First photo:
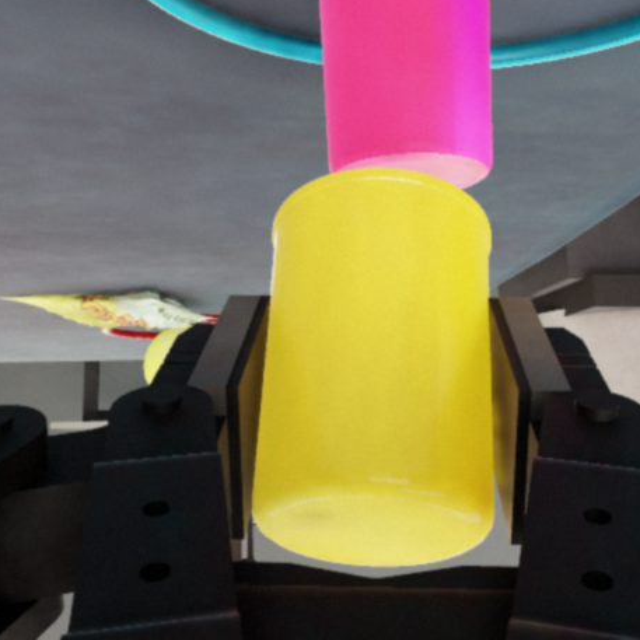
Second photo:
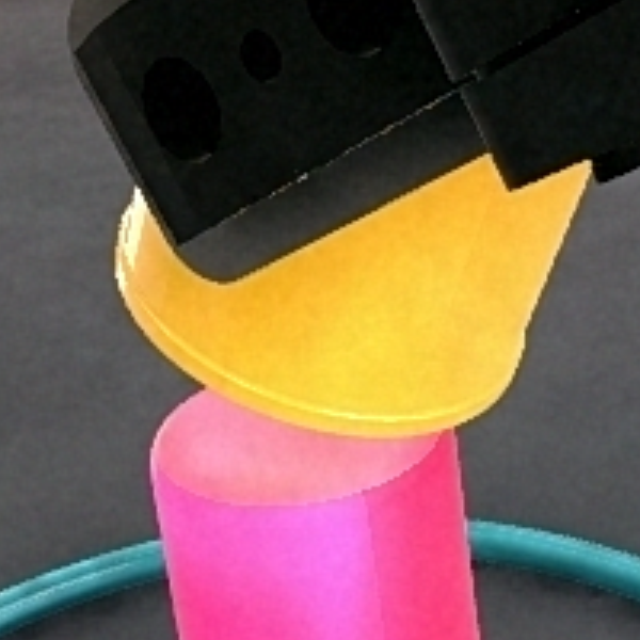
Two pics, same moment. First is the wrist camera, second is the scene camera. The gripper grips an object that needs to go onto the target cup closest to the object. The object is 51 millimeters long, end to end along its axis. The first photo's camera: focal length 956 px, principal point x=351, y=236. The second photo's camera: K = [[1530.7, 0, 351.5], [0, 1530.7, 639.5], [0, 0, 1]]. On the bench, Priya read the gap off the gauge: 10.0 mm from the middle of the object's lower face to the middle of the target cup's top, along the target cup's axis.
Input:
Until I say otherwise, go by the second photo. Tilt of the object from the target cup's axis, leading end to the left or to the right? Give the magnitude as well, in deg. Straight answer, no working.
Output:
20 deg left
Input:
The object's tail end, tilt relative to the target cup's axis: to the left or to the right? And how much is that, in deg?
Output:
20 deg right
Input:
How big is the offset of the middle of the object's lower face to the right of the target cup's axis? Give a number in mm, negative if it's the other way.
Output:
4
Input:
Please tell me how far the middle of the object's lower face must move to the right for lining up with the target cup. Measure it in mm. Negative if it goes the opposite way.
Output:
-4
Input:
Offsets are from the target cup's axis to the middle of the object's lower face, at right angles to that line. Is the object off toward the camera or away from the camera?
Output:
away from the camera
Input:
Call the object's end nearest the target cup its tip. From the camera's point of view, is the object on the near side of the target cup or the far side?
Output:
The far side.
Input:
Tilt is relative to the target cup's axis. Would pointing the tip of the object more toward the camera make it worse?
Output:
No
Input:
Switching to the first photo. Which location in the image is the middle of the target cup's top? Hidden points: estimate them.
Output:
x=411, y=179
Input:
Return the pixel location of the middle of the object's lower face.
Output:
x=381, y=236
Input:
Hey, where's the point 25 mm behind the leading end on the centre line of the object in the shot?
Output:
x=377, y=366
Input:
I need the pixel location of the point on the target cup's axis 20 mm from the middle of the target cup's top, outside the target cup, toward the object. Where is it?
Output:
x=415, y=293
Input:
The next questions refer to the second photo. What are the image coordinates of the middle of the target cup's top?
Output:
x=298, y=421
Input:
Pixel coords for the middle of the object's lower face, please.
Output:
x=321, y=296
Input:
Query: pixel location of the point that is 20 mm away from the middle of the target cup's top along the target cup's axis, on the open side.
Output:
x=267, y=212
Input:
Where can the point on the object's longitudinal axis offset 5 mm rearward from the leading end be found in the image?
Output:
x=336, y=250
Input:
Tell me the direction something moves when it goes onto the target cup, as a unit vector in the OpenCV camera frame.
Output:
[0.11, 0.79, 0.60]
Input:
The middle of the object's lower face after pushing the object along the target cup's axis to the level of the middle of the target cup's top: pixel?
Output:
x=334, y=395
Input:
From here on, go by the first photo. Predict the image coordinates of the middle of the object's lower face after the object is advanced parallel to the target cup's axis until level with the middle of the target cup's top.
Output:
x=379, y=180
